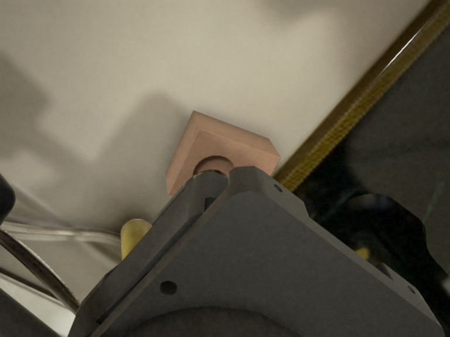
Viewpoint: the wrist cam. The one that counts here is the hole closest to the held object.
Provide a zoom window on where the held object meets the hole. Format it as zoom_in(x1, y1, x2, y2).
zoom_in(160, 130, 260, 230)
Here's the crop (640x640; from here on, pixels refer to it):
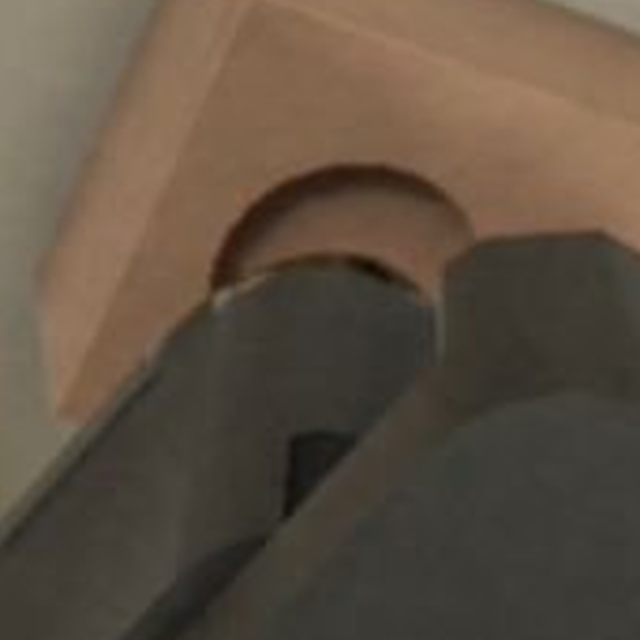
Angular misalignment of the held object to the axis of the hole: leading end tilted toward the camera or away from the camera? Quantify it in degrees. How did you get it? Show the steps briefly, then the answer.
Leading end at (310, 358)
10 mm back along its center line: (343, 440)
If it were straight, that would be at (330, 428)
The difference has a component of 17.1 px away from the camera
At about 11.06 px/mm, that's 17.1 / 11.06 = 1.5 mm
Its tail end leans asin(1.5 / 10) = 9° that way, so its leading end points toward the camera
Final answer: Toward, 9°
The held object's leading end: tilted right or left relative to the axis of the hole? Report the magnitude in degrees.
Left, 4°
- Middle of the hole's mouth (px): (347, 287)
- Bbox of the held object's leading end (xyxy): [181, 252, 435, 457]
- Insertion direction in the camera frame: [-0.19, -0.48, 0.86]
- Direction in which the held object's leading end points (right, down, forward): [-0.28, -0.59, 0.76]
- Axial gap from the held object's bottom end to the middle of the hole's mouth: 9.2 mm
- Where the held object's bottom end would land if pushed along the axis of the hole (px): (293, 298)
